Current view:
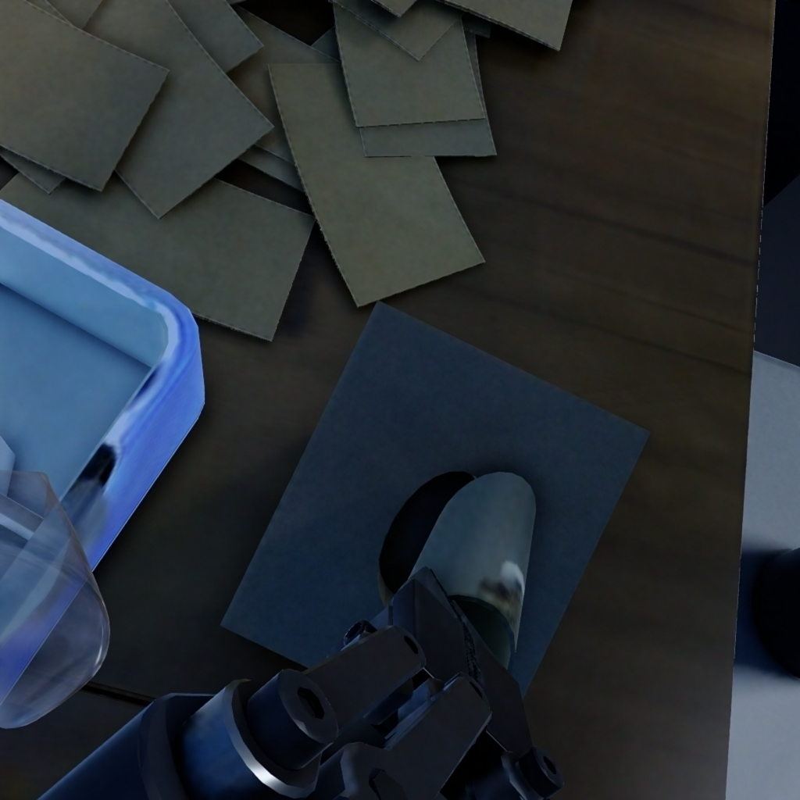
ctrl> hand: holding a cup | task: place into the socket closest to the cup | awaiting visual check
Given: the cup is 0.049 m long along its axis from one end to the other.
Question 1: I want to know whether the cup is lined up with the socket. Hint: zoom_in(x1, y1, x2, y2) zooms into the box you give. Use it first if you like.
zoom_in(300, 400, 690, 790)
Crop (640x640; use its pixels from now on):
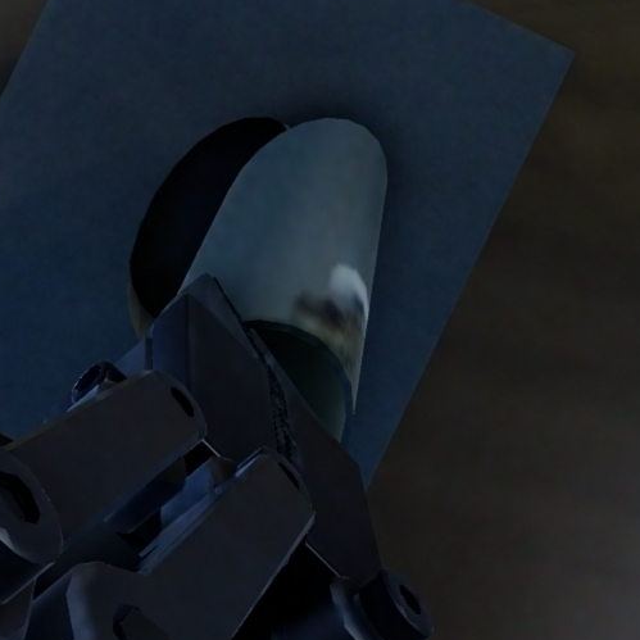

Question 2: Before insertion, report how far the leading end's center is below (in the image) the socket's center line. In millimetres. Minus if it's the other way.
-7.1

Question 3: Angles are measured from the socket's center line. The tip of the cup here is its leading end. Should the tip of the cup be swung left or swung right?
It should be swung left.

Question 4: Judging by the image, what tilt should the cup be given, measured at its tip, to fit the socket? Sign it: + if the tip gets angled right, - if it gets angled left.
-16°

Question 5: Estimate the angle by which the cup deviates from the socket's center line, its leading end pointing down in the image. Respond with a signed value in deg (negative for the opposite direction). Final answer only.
-29

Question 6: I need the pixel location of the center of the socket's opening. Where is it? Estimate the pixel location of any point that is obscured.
(221, 240)

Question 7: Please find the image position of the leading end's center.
(301, 205)

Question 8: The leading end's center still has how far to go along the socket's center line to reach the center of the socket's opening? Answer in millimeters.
Hard to tell from nearly end-on: probably 0 to 15 mm. A look from the side would help.

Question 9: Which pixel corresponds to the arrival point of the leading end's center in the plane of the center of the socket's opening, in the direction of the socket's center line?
(293, 195)

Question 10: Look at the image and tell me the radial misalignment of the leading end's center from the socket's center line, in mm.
13.5
